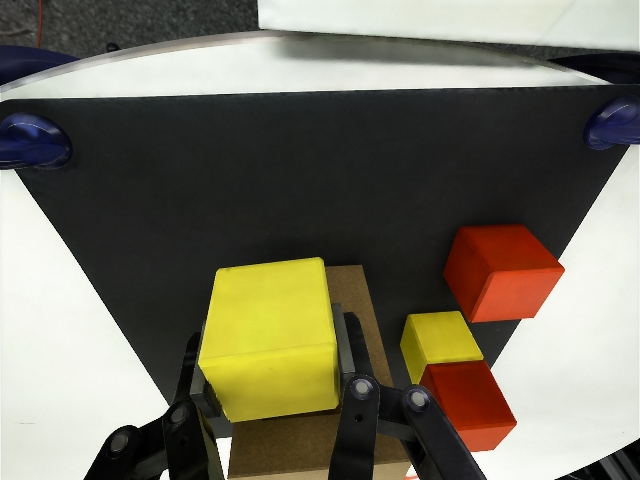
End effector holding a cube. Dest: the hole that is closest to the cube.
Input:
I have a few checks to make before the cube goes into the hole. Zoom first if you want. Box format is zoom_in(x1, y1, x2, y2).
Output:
zoom_in(150, 240, 390, 480)
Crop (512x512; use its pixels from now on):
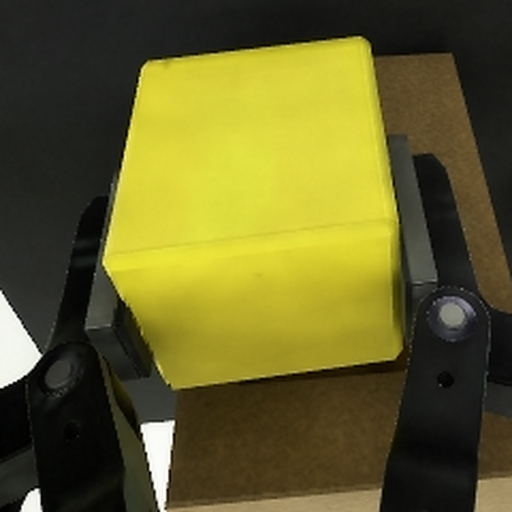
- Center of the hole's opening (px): (330, 274)
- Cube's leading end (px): (283, 268)
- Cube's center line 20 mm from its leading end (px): (271, 219)
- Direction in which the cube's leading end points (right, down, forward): [0.06, 0.77, 0.63]
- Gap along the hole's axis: 23.2 mm
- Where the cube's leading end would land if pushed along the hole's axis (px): (289, 316)
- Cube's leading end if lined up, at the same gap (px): (328, 225)
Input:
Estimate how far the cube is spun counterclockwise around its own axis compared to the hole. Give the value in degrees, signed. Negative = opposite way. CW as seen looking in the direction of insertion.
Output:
1
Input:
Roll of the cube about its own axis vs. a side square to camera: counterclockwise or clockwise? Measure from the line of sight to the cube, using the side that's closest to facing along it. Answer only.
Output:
Clockwise
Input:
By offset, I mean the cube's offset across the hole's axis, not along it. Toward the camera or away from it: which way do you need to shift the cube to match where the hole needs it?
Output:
Away
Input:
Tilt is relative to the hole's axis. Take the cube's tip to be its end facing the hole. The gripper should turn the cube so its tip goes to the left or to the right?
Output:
So the tip goes to the left.
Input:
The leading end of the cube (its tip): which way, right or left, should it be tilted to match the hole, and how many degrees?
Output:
Left, 4°
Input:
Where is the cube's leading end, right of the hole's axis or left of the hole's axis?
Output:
Left
